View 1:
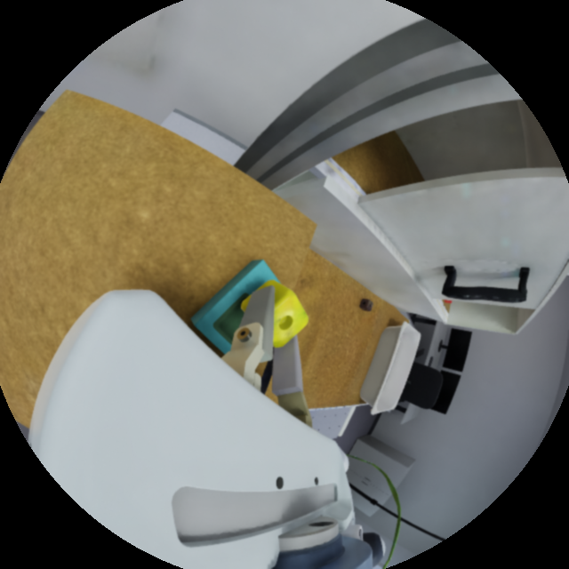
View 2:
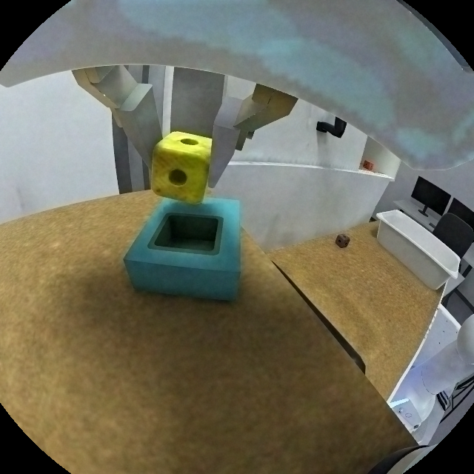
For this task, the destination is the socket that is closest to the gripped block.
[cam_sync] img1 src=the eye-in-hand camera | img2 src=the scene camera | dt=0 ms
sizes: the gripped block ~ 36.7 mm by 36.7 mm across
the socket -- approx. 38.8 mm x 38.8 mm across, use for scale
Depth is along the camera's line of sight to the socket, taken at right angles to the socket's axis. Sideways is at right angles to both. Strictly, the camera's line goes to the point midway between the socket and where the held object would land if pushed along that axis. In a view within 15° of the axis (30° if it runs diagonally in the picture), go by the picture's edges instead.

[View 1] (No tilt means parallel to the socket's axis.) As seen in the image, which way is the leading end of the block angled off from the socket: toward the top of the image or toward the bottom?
top
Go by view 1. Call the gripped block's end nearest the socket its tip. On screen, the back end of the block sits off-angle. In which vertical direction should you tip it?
Up
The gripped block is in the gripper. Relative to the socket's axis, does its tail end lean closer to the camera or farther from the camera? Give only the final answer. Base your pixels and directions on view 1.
farther
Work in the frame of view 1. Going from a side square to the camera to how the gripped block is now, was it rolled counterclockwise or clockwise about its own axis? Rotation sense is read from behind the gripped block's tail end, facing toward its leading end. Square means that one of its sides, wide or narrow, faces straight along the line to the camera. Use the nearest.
clockwise
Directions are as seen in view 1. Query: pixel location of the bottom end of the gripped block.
(264, 304)
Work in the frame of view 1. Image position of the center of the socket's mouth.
(244, 324)
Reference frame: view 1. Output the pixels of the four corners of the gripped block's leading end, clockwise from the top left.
(238, 303), (270, 277), (287, 305), (259, 329)
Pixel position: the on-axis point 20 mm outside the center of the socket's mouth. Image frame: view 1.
(252, 329)
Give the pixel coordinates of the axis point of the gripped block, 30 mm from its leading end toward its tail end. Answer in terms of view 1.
(281, 319)
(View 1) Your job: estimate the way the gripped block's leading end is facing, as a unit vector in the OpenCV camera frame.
[-0.52, -0.30, 0.80]
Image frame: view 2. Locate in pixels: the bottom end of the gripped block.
(182, 187)
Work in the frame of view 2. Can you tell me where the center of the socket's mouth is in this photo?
(188, 230)
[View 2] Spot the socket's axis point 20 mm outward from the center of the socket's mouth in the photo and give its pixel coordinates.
(187, 204)
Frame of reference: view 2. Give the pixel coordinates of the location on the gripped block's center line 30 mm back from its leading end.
(188, 150)
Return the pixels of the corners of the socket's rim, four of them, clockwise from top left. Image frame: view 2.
(169, 214), (218, 218), (213, 251), (152, 245)
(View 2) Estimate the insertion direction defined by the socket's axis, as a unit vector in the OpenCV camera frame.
[-0.10, 0.81, 0.58]
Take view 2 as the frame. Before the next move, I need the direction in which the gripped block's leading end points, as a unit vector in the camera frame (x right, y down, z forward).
[-0.27, 0.68, 0.68]
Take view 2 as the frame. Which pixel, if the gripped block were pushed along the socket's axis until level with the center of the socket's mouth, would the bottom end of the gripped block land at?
(183, 213)
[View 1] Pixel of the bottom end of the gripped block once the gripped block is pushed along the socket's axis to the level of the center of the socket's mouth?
(254, 301)
